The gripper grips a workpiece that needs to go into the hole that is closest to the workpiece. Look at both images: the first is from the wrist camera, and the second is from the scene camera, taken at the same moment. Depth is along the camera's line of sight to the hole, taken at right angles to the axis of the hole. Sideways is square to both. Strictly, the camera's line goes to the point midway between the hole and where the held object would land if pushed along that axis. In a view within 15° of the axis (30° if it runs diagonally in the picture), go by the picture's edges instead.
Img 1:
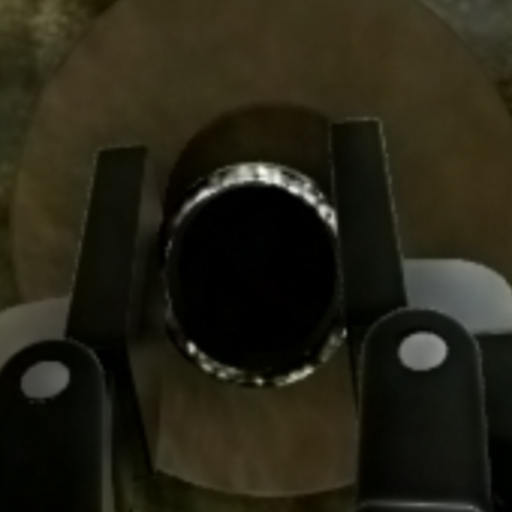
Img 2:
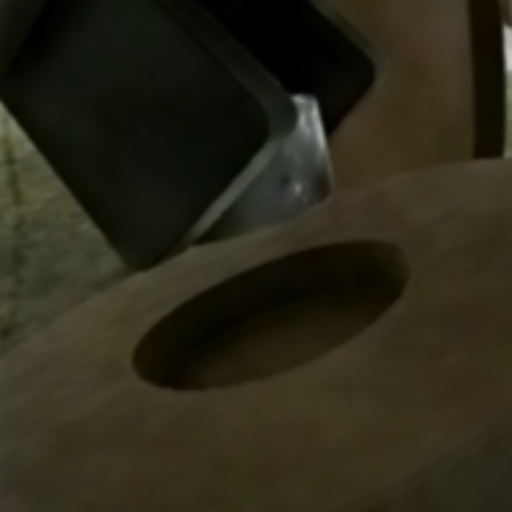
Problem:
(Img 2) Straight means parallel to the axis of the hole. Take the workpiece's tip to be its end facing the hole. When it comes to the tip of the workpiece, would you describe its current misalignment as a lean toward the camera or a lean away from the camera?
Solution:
Toward

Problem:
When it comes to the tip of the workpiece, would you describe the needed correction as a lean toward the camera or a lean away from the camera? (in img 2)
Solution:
Away

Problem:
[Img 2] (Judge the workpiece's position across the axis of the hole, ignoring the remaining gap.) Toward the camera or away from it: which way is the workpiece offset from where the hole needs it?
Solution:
Away

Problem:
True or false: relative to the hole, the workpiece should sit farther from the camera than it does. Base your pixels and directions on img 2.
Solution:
False

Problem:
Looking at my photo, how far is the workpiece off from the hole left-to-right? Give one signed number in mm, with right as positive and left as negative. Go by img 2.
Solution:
-2.1 mm

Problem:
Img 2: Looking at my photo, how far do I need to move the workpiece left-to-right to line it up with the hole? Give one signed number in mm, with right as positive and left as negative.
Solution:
+2.1 mm

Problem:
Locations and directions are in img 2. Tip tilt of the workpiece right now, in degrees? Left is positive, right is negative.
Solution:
+8.5°

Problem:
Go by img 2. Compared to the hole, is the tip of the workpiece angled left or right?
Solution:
Left.

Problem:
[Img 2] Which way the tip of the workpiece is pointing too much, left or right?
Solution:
It points too much to the left.
